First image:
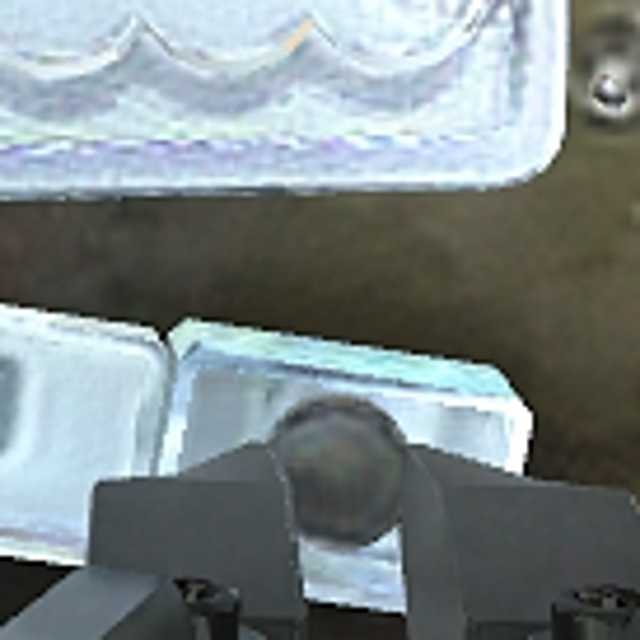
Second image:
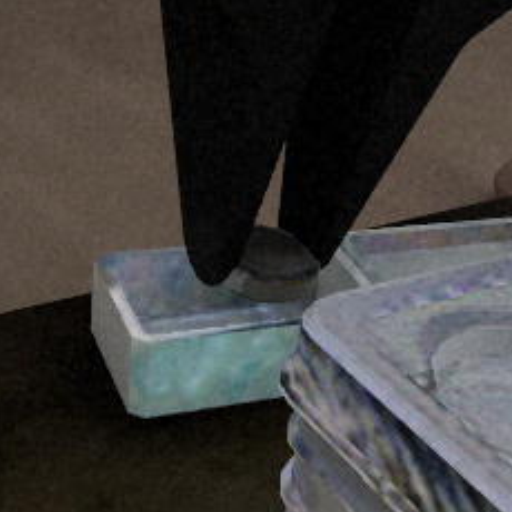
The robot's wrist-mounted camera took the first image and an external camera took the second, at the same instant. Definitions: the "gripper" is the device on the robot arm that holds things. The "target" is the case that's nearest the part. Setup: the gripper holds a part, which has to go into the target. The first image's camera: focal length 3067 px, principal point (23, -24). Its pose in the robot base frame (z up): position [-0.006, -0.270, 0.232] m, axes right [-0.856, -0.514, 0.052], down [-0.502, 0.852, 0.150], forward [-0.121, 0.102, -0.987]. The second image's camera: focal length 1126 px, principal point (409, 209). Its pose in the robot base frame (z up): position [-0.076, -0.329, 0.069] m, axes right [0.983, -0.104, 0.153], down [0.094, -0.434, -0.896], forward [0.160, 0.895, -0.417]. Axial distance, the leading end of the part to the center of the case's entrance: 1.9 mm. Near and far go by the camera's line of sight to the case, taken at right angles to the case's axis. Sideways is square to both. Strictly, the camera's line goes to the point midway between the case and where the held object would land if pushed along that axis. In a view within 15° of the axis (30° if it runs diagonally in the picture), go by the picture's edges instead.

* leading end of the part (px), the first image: (335, 466)
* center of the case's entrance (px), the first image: (337, 487)
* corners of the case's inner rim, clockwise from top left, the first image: (195, 364), (516, 414), (477, 608), (159, 560)
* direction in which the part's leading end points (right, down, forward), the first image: [0.05, -0.05, 1.00]
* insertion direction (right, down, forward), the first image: [-0.05, -0.15, 0.99]
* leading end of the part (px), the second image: (259, 276)
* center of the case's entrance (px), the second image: (242, 283)
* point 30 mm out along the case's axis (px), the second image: (272, 4)
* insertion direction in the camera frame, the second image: [-0.15, 0.90, 0.42]
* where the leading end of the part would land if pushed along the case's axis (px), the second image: (257, 292)
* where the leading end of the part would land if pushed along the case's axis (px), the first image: (331, 459)
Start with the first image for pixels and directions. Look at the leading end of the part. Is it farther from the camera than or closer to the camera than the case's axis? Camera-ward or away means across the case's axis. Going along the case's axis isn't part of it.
closer
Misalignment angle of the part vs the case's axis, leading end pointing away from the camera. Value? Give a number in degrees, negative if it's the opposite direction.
+8
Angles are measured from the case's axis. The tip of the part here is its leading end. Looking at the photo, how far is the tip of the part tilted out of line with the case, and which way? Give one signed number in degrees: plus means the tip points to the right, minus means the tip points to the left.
3°
